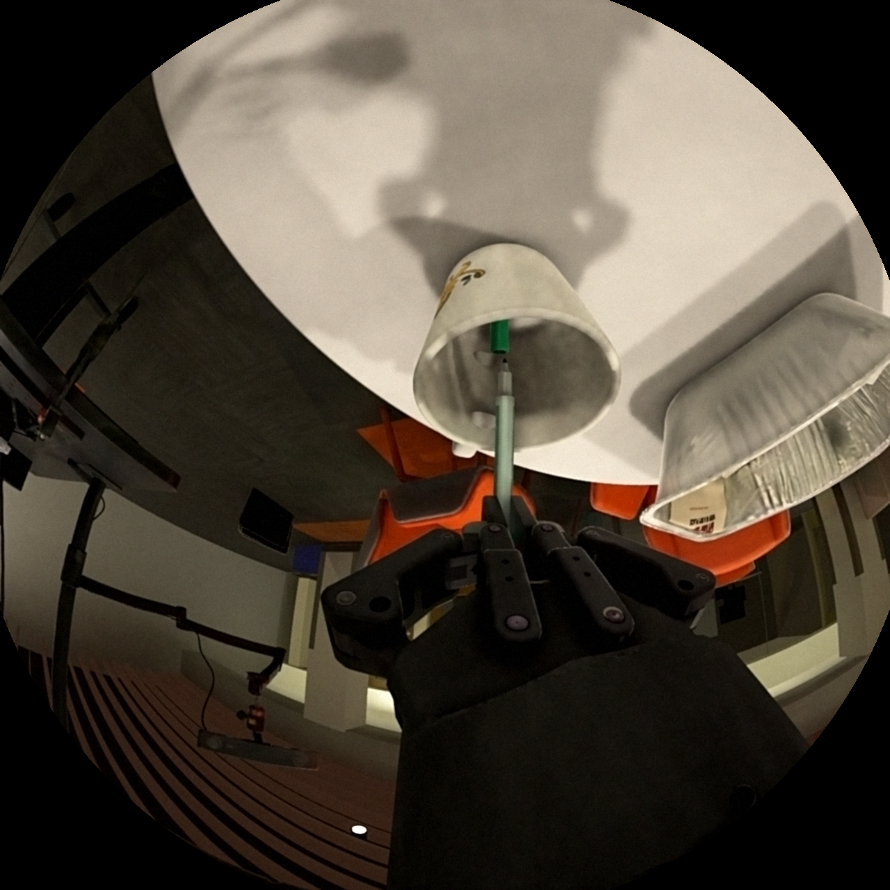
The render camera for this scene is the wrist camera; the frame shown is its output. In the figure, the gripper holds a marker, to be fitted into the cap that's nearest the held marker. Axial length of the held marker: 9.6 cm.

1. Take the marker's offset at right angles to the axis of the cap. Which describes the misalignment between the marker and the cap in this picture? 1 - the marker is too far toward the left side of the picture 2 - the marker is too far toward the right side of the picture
2
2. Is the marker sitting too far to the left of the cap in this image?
No
